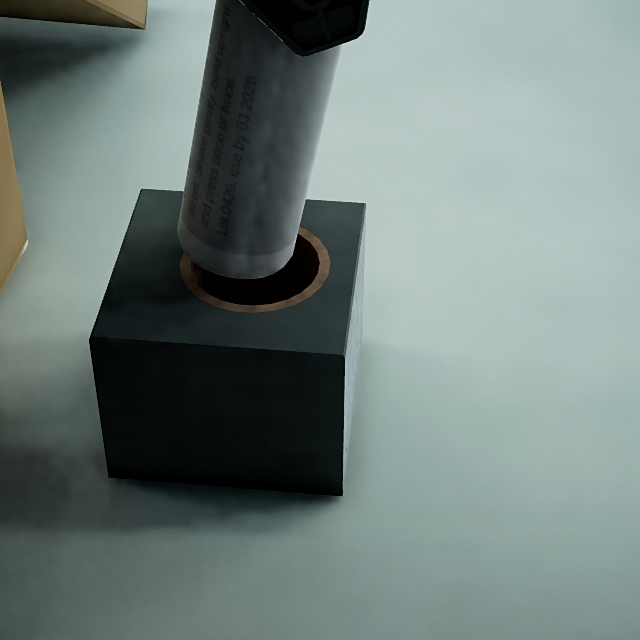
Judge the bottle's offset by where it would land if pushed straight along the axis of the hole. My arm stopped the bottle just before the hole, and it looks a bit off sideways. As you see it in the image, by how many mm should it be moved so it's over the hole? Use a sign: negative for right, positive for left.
-4.6 mm

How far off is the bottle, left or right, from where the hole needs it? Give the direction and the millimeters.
4.6 mm left

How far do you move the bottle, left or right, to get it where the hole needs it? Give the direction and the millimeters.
4.6 mm right

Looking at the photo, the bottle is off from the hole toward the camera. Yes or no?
No

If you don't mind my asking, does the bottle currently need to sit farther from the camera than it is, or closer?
closer

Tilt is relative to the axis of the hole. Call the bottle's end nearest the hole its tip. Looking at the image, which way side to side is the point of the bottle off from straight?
Left

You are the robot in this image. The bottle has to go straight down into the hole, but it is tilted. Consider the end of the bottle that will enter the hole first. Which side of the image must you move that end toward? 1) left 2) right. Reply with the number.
2

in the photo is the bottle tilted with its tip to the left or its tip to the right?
left
